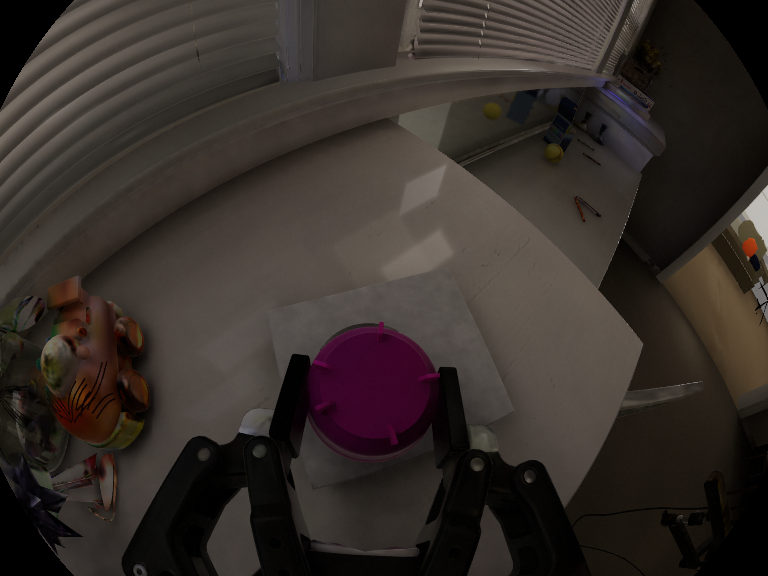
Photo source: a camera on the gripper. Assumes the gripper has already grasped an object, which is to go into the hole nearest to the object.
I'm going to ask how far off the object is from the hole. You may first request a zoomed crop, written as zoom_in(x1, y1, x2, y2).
zoom_in(210, 246, 540, 576)
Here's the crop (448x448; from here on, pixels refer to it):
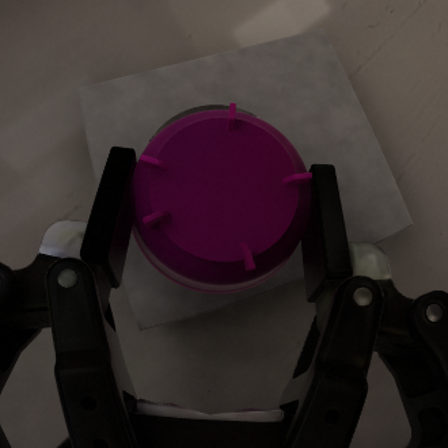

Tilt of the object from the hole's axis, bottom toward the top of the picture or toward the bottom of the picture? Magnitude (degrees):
Down, 1 degree

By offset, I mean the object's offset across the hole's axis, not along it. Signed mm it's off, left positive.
1.6 mm

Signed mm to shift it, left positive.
-1.6 mm

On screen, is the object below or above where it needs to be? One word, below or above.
below

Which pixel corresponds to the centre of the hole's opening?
(218, 177)

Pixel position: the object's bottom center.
(217, 205)

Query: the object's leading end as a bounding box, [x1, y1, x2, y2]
[128, 123, 304, 293]

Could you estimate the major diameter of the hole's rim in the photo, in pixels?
157 px

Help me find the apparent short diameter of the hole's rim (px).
150 px

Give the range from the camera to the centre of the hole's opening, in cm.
16.1 cm

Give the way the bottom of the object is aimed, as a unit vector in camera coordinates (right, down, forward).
[-0.10, 0.51, 0.86]

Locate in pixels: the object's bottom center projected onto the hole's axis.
(223, 163)

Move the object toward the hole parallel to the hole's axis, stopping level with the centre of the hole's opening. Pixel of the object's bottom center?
(213, 213)
